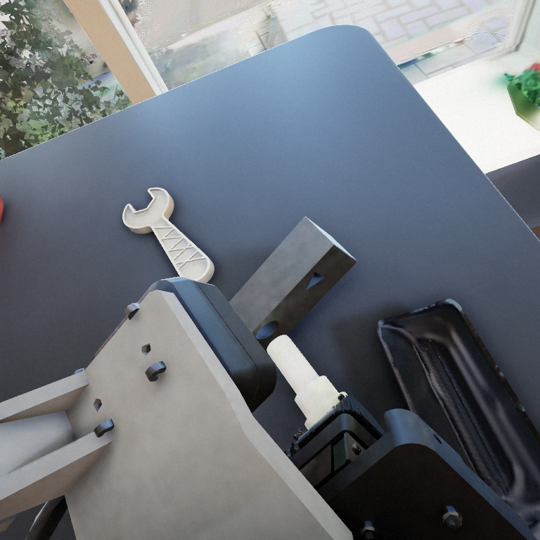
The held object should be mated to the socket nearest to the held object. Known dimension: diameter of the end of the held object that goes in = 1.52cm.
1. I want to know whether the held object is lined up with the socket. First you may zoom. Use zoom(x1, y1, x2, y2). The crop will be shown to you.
zoom(210, 300, 350, 440)
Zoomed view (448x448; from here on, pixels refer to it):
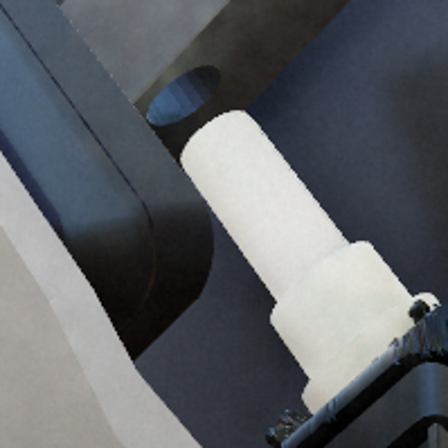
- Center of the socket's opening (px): [184, 95]
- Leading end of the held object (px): [213, 136]
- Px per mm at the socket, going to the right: 5.3
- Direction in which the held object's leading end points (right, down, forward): [-0.55, -0.65, 0.53]
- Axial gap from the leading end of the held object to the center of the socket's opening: 10.9 mm
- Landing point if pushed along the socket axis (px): [182, 92]
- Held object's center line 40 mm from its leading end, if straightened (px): [345, 325]
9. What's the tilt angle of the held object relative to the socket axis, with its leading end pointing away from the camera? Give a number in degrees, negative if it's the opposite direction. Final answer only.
-1
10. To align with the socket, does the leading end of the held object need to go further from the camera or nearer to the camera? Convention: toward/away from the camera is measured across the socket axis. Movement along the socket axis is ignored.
Further
